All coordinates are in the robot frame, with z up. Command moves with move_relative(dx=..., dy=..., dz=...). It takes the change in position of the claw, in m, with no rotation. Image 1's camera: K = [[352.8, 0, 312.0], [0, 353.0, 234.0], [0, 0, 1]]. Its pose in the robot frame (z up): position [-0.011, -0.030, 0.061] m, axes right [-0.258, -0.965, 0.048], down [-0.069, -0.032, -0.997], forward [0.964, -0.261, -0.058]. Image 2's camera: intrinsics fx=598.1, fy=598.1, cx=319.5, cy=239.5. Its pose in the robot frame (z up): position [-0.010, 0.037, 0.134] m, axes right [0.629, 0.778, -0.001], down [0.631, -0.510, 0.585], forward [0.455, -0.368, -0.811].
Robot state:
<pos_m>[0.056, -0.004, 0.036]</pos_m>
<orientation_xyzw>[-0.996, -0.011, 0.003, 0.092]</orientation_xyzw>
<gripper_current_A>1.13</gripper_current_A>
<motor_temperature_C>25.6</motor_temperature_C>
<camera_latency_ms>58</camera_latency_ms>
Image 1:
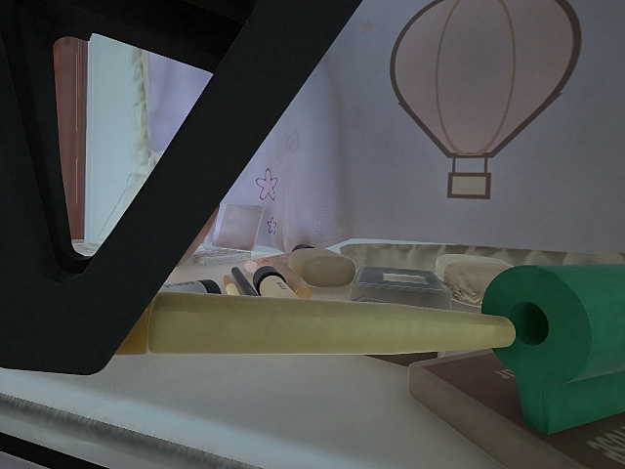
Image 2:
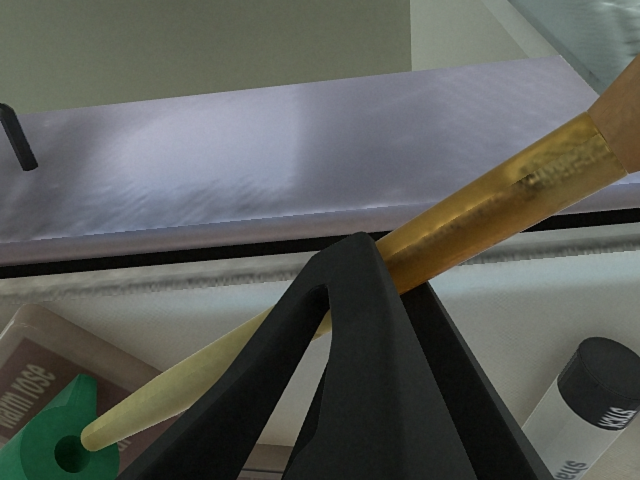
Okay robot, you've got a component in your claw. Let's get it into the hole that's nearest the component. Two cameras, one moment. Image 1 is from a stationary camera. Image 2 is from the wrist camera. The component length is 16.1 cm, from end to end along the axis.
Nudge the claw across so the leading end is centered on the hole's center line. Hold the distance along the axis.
move_relative(dx=-0.001, dy=0.000, dz=0.002)
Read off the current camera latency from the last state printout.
58 ms
